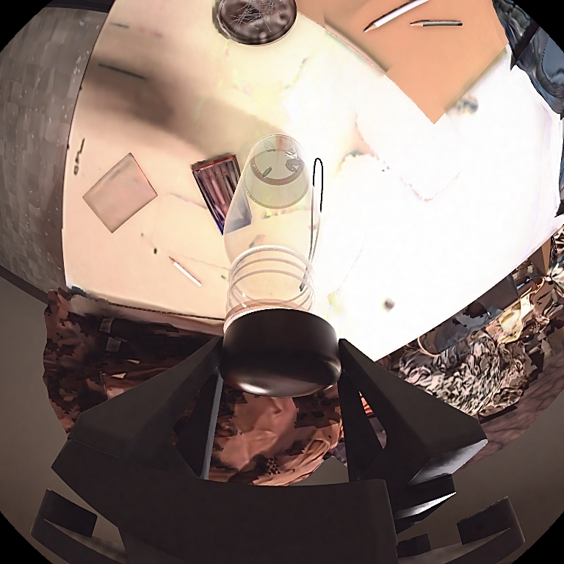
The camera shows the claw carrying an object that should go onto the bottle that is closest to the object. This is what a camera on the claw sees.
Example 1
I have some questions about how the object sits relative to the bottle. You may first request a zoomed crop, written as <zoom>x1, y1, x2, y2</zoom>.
<zoom>180, 240, 360, 420</zoom>
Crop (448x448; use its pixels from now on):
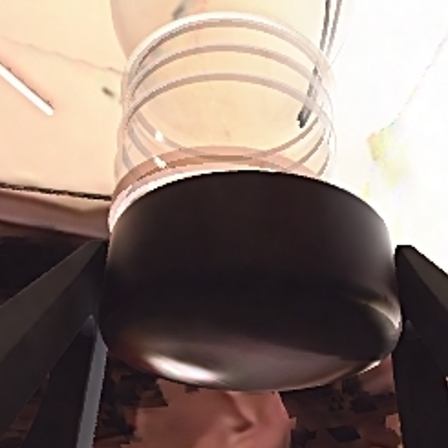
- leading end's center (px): (250, 252)
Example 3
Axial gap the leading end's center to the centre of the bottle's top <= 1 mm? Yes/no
no
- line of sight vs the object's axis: 60°
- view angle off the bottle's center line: 59°
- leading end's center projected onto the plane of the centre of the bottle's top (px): (251, 229)
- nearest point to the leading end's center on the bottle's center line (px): (222, 259)
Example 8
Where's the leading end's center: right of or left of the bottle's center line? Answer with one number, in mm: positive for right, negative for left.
5.5
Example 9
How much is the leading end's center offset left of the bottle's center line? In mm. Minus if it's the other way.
-5.5
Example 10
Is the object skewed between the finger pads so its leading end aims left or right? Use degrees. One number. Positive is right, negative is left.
0
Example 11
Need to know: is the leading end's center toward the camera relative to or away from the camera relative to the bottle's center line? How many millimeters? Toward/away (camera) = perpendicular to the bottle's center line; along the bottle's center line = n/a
toward, 2.8 mm
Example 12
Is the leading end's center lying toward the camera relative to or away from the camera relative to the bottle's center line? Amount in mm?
toward, 2.8 mm
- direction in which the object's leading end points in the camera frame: [0.01, -0.73, 0.69]
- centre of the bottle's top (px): (223, 236)
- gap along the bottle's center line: 5.3 mm
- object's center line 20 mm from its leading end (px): (249, 349)
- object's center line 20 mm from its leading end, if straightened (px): (250, 349)
